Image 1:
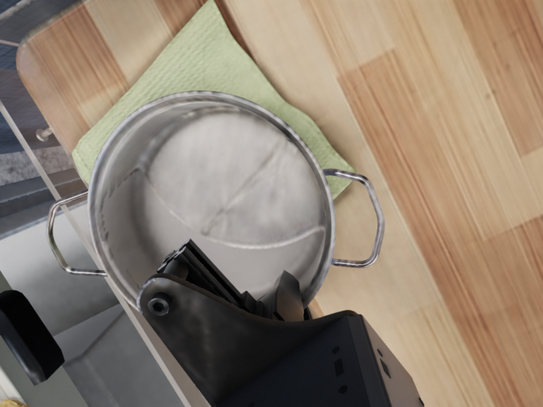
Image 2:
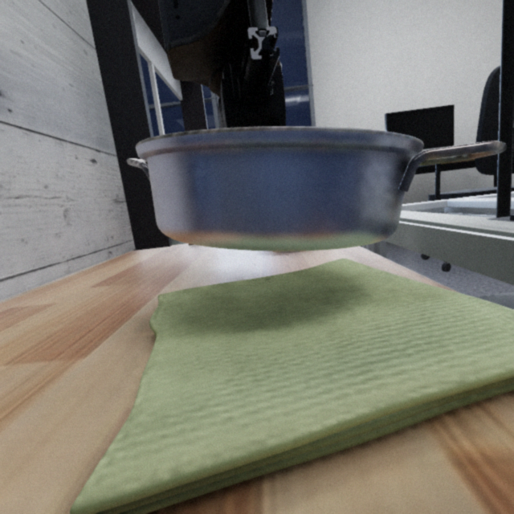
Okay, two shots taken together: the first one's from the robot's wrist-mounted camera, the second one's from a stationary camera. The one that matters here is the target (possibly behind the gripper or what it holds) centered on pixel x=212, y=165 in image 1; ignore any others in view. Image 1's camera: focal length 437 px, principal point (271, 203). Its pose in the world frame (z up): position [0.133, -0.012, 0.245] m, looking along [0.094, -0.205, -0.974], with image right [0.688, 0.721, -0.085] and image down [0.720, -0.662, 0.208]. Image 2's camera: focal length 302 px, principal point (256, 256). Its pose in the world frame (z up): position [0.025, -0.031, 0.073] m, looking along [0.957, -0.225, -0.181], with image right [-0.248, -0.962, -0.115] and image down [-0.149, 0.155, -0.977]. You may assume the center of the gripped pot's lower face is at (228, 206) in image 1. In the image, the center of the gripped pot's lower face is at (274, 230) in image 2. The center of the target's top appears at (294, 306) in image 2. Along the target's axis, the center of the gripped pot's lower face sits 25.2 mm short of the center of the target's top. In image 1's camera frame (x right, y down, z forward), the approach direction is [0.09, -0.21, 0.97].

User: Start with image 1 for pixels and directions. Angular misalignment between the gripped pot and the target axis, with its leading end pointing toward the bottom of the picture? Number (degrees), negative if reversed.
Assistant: -1
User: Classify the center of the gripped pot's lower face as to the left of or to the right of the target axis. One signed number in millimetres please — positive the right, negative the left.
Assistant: +12.1
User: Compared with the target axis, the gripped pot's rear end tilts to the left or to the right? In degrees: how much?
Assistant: Left, 7 deg
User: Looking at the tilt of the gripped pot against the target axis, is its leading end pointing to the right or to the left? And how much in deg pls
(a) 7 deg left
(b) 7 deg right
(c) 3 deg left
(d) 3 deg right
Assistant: b
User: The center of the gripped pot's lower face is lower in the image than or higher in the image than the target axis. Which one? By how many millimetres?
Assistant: Lower, 14.9 mm
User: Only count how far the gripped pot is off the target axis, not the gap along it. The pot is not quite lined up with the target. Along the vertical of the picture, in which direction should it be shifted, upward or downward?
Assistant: Upward
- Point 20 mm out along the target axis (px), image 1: (202, 171)
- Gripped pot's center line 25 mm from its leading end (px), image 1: (208, 221)
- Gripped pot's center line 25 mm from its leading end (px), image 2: (275, 164)
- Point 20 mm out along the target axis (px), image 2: (289, 250)
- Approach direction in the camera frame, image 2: [0.12, 0.98, 0.18]
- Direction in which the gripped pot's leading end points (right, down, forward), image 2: [0.00, 0.97, 0.22]
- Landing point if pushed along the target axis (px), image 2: (281, 291)
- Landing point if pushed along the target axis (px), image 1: (237, 195)
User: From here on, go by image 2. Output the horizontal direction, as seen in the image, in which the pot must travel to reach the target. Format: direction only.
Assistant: right
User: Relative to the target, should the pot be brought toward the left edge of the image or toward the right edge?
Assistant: It should be brought toward the right edge.
